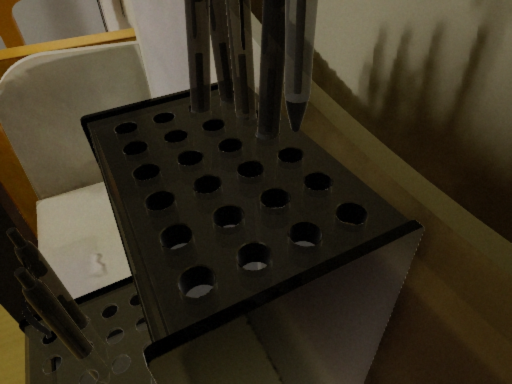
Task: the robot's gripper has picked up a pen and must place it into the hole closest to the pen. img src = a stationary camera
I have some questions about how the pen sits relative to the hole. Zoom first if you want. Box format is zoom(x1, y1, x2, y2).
zoom(210, 60, 350, 200)
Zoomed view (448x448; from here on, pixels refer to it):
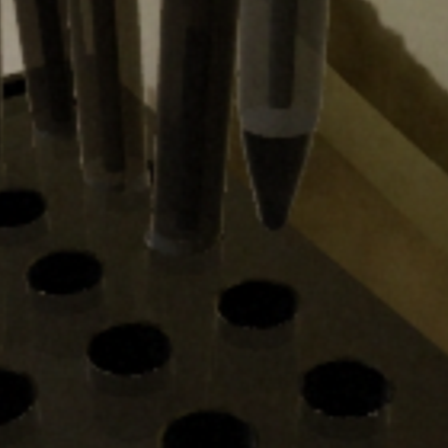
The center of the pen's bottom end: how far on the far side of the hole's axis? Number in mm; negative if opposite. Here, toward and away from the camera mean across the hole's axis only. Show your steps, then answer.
Leading end at (273, 226), hole at (257, 303)
Gap along the axis ≈ 8.3 mm
Pushed straight in, it lands at (270, 278)
Its miss has a component of 25.1 px away from the camera
Scale that way ≈ 4.18 px/mm
Offset = 25.1 / 4.18 = 6.0 mm
Answer: +6.0
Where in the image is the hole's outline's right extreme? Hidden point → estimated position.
(298, 304)
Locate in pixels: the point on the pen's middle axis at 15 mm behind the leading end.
(278, 120)
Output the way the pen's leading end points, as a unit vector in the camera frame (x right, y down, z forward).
[0.03, 0.77, 0.64]
